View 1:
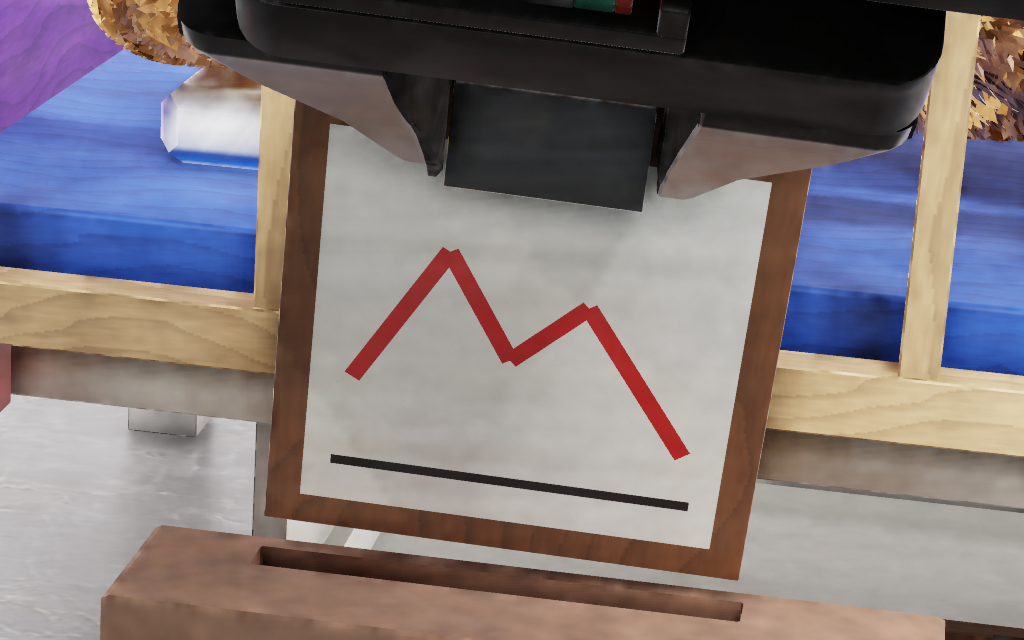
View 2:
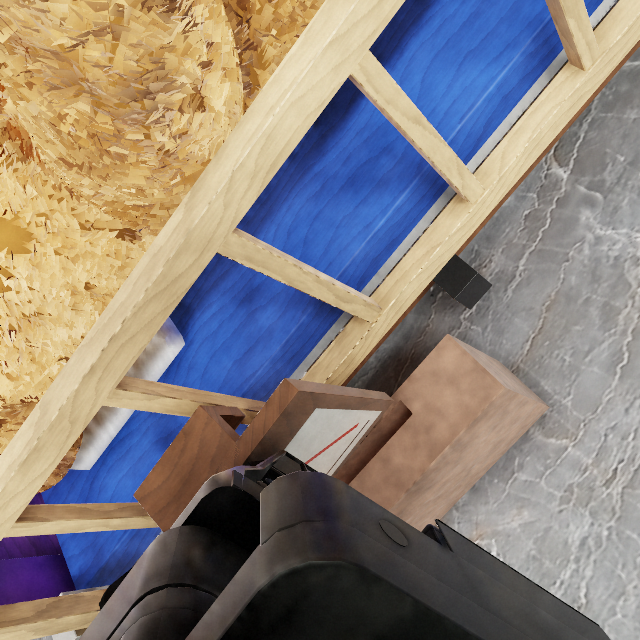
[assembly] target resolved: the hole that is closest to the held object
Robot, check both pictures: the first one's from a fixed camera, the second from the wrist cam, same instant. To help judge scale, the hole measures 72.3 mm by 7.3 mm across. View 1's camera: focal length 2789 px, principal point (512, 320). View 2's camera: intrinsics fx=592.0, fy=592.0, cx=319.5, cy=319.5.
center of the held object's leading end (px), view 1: (502, 540)
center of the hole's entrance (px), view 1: (495, 583)
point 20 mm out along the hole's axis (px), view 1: (504, 455)
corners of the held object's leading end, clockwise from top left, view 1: (271, 498), (736, 562), (736, 581), (265, 517)
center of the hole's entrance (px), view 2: (343, 476)
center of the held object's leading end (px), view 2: (331, 469)
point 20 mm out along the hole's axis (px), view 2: (313, 475)
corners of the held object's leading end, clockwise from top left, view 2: (383, 392), (393, 401), (280, 544), (271, 535)
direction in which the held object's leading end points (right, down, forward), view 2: [0.38, 0.15, 0.91]
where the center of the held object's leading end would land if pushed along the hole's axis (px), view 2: (339, 470)
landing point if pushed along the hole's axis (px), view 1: (499, 576)
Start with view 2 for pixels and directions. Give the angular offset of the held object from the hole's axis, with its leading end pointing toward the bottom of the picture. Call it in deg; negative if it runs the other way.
-5.4
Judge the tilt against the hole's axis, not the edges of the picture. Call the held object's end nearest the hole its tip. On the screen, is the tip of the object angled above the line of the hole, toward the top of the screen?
Yes
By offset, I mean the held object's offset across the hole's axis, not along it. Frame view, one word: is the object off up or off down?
up
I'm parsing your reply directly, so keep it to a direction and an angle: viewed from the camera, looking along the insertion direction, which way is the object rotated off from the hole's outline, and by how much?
counterclockwise 5.0°
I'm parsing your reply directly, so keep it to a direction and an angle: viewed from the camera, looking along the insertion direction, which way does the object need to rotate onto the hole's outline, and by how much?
clockwise 5.0°
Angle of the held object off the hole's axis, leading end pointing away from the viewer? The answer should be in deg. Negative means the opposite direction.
11.6
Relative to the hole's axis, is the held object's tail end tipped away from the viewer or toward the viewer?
toward
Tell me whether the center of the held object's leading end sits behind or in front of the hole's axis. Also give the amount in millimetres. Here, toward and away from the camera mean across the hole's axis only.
1.9 mm behind
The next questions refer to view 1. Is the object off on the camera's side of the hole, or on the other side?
the other side
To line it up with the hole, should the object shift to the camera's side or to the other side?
the camera's side
